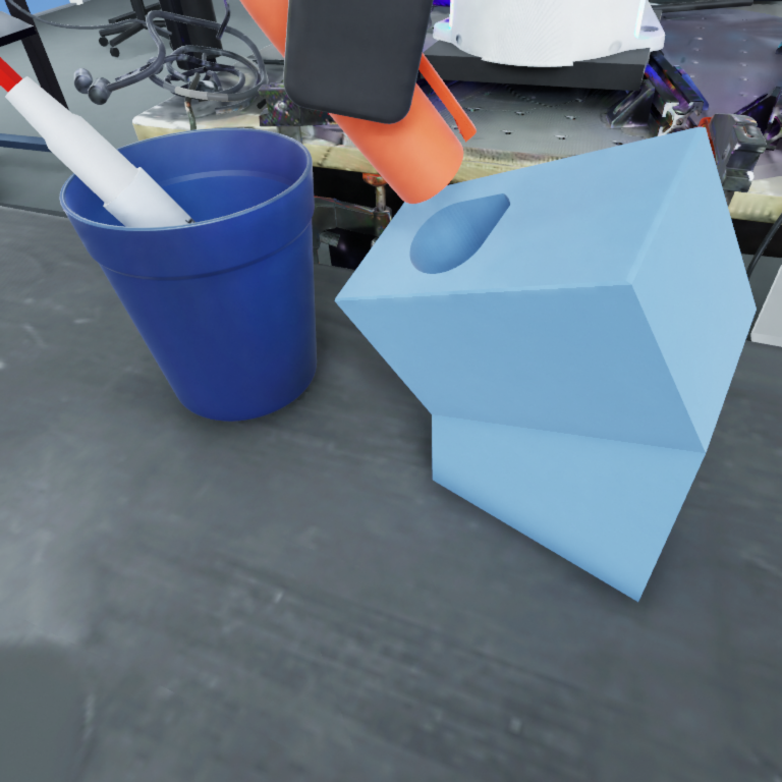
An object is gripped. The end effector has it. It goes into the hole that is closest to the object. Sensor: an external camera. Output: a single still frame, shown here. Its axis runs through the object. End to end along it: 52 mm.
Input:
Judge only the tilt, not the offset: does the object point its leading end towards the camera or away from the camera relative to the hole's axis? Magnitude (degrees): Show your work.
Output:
If it were straight, the object would be seen about 69° from end-on
It's seen about 68° from end-on
Its tail end leans 69 - 68 = 1° towards the camera, so its leading end points away from the camera
=> away, 1°
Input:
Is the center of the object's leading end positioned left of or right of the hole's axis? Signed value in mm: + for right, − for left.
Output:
+3.9
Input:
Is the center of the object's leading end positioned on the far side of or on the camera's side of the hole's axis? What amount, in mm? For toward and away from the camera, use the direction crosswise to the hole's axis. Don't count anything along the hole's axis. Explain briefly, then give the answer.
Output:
Leading end at (434, 168), hole at (452, 233)
Gap along the axis ≈ 13.9 mm
Pushed straight in, it lands at (465, 219)
Its miss has a component of 3.9 px away from the camera
Scale that way ≈ 2.03 px/mm
Offset = 3.9 / 2.03 = 1.9 mm
=> far side, 1.9 mm
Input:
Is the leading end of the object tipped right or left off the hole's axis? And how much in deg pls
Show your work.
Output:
Leading end at (434, 168)
10 mm back along its center line: (404, 131)
If it were straight, that would be at (409, 127)
The difference has a component of 6.2 px left
At about 5.13 px/mm, that's 6.2 / 5.13 = 1.2 mm
Its tail end leans asin(1.2 / 10) = 7° that way, so its leading end points right
=> right, 7°
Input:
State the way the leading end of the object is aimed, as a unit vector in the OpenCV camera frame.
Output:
[0.64, 0.54, 0.55]
